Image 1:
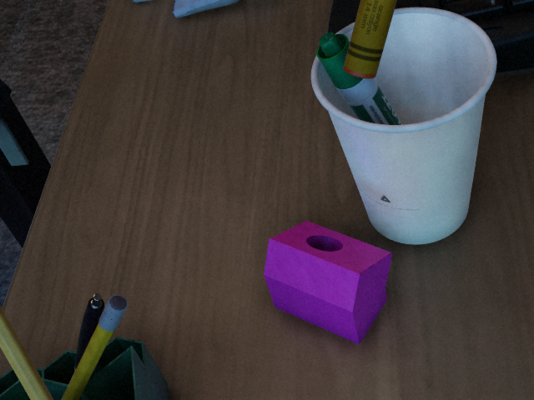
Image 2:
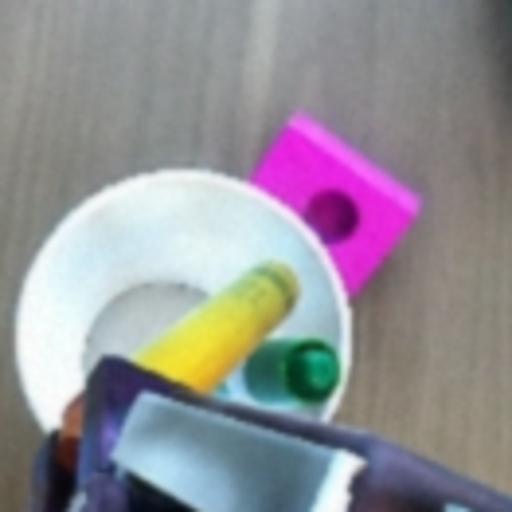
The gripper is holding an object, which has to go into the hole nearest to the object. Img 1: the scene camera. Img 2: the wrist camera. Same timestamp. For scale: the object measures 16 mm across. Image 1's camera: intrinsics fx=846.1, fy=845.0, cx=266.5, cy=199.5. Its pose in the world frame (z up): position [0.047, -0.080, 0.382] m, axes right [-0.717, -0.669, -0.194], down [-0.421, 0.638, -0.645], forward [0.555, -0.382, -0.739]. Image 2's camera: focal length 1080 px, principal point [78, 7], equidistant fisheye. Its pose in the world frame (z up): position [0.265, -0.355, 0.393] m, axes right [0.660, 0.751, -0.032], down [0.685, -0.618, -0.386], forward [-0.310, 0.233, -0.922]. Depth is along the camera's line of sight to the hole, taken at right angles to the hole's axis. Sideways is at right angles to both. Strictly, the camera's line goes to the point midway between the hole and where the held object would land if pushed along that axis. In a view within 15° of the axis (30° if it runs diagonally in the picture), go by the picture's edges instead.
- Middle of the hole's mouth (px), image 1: [324, 243]
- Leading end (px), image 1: [359, 73]
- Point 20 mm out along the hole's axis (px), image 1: [330, 207]
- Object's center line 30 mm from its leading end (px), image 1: [375, 11]
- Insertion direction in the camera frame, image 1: [-0.13, 0.92, 0.36]
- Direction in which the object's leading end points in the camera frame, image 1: [-0.21, 0.88, 0.42]
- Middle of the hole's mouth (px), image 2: [330, 217]
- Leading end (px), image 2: [270, 290]
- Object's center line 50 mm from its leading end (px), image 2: [205, 346]
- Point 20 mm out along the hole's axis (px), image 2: [321, 233]
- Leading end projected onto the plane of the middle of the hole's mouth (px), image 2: [325, 204]
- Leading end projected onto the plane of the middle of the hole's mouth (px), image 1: [328, 247]

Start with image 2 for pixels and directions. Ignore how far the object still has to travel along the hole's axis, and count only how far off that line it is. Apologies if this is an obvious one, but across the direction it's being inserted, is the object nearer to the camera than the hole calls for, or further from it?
nearer

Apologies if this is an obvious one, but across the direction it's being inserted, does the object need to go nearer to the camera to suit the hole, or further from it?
further

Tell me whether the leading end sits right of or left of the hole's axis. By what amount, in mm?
Left, 3.7 mm

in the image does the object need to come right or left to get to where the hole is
right

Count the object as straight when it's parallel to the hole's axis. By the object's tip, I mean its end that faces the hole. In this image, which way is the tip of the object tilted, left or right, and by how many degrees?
Right, 6 degrees

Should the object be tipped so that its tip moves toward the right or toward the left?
Its tip should move toward the left.

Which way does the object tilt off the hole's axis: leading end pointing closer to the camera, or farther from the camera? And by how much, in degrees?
Farther, 1°

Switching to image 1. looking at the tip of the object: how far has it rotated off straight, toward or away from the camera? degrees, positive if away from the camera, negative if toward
+3°
